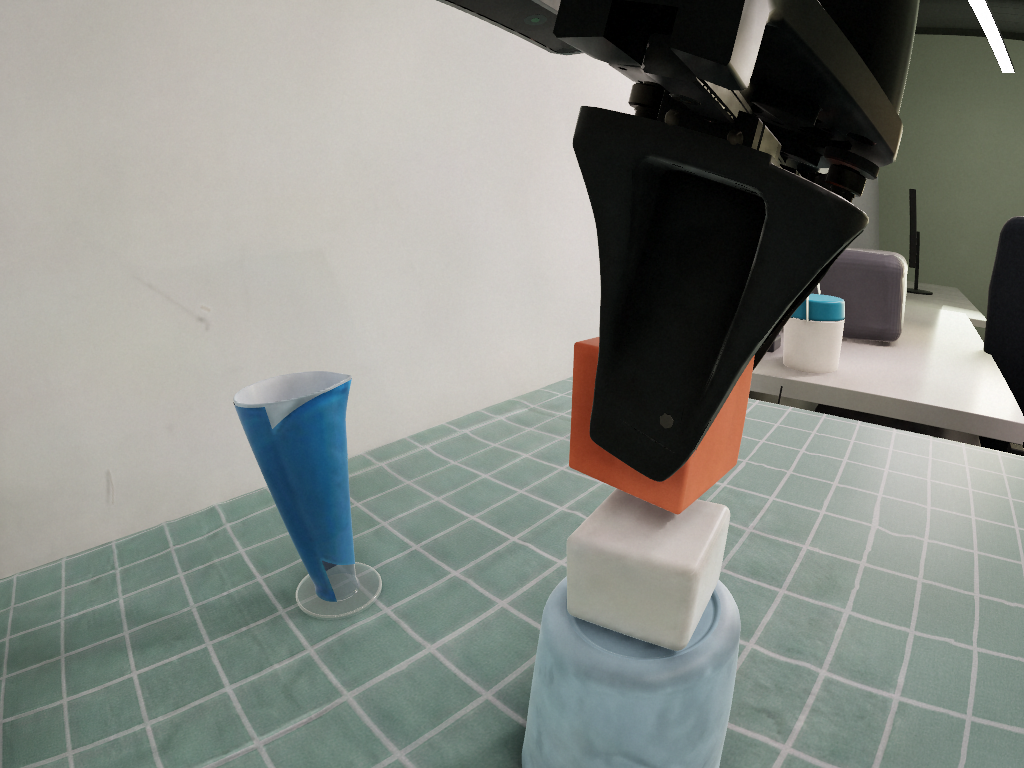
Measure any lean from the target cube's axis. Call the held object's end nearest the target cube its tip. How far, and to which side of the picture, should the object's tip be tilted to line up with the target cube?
3.9° to the right
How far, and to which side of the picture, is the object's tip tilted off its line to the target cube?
3.9° to the left
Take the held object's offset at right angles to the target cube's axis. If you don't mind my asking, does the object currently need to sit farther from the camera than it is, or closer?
closer
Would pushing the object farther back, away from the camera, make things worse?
Yes
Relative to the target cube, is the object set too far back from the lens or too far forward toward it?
Too far back from the lens, 16.6 mm.
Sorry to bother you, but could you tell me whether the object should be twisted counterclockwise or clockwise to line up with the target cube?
Counterclockwise
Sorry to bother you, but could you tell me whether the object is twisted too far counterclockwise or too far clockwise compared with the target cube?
Clockwise
